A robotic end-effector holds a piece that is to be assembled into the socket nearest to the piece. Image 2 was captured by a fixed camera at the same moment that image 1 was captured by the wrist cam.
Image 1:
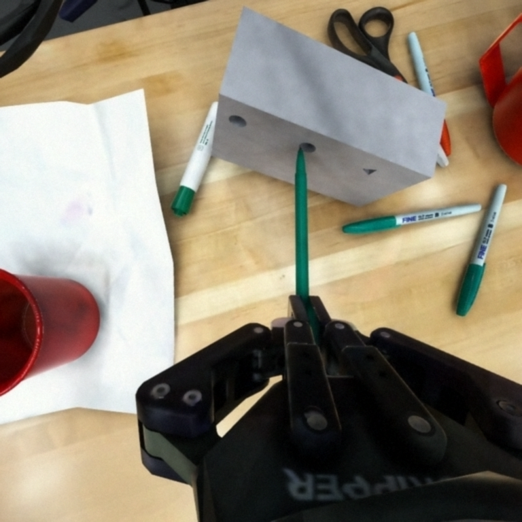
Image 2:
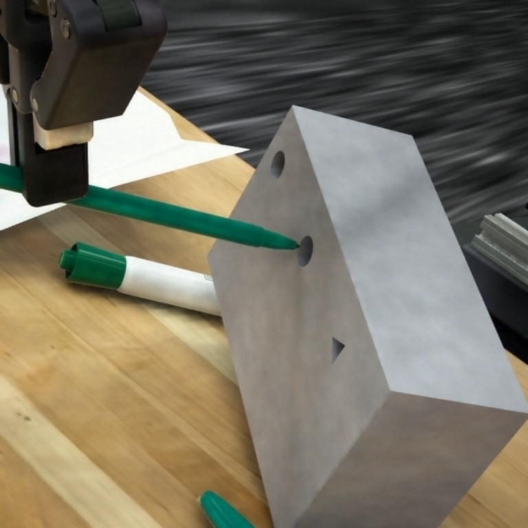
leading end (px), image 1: x=300, y=147
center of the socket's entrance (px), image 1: x=307, y=147
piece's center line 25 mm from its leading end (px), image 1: x=300, y=178
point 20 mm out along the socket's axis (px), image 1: x=301, y=174
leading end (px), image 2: x=300, y=246
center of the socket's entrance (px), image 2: x=305, y=251
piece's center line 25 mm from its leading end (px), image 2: x=251, y=235
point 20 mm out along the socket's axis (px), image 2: x=259, y=241
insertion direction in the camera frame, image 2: [0.88, 0.18, 0.43]
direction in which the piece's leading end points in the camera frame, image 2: [0.75, 0.17, 0.64]
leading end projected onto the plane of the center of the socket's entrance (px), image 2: x=300, y=246
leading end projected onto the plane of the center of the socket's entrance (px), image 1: x=300, y=146

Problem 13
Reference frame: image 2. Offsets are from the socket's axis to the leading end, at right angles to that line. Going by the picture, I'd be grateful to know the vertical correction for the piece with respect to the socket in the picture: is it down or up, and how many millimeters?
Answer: Down, 1.3 mm

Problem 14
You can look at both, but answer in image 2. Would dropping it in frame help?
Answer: Yes

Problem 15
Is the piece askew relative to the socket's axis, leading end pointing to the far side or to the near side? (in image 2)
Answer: far side

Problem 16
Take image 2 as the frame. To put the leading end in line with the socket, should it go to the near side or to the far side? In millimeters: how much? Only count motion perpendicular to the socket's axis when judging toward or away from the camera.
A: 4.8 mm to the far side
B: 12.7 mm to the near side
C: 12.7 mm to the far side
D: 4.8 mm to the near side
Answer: D

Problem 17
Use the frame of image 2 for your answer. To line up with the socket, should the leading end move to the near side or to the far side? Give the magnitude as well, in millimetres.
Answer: 4.8 mm to the near side

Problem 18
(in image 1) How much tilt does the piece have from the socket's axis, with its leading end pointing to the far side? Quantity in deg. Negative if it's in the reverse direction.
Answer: +7
